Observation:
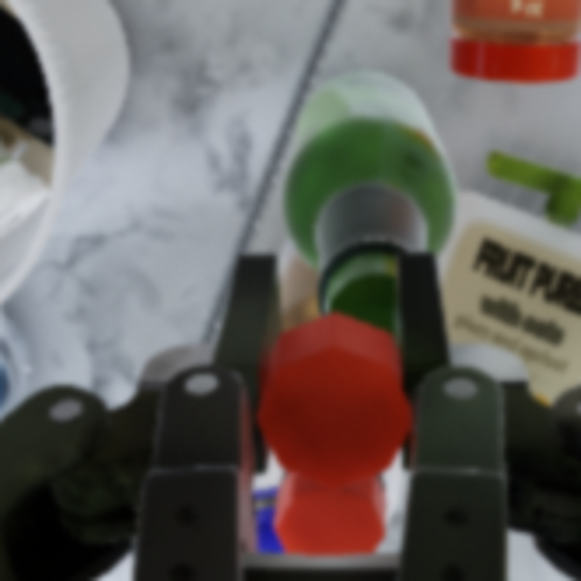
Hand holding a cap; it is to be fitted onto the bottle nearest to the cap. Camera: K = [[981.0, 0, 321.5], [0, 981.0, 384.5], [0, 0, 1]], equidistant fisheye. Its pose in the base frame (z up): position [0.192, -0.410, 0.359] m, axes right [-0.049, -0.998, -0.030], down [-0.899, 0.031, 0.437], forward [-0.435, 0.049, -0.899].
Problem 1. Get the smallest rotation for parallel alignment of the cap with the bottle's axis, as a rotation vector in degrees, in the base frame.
[0, -3, 0]
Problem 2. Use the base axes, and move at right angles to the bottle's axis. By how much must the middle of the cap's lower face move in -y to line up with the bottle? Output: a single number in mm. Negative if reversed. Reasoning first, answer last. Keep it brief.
Move right ≈ 7.4 mm, along [-0.03, -1.00, 0.00]
Move away from the camera ≈ 2.2 mm, along [-1.00, 0.03, 0.00]
y: 7.4 × -1.0 + 2.2 × 0.03 = -7.3 mm
=> 7.3
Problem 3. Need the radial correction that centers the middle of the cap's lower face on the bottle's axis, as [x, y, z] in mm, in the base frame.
[-2.4, -7.3, 0.0]
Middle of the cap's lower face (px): (336, 383)
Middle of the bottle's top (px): (377, 322)
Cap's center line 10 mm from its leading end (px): (334, 408)
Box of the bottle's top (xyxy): [326, 273, 428, 369]
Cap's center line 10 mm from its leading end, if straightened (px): (334, 412)
